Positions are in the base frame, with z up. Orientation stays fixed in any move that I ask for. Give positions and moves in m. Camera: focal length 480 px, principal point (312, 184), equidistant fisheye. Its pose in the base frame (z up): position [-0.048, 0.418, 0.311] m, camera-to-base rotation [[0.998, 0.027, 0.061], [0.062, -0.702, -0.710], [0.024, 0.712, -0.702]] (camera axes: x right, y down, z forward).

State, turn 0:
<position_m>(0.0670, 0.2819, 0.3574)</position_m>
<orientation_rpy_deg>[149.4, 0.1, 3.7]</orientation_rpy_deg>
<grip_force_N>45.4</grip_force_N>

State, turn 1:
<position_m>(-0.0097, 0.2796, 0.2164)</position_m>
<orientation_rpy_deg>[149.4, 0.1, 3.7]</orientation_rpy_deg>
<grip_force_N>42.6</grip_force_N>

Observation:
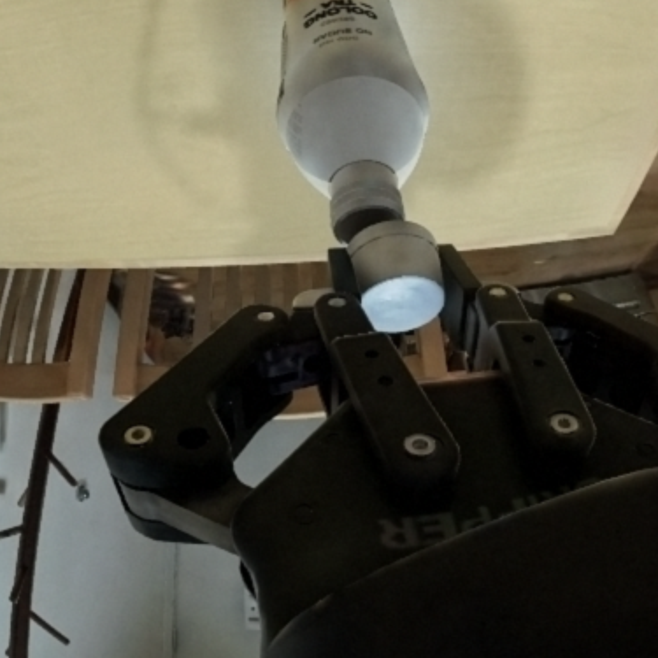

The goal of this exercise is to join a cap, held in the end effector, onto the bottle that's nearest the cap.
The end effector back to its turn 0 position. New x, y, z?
(0.0670, 0.2819, 0.3574)
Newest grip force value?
42.6 N
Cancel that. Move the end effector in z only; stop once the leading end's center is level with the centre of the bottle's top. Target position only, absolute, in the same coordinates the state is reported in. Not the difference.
(-0.0097, 0.2796, 0.2084)
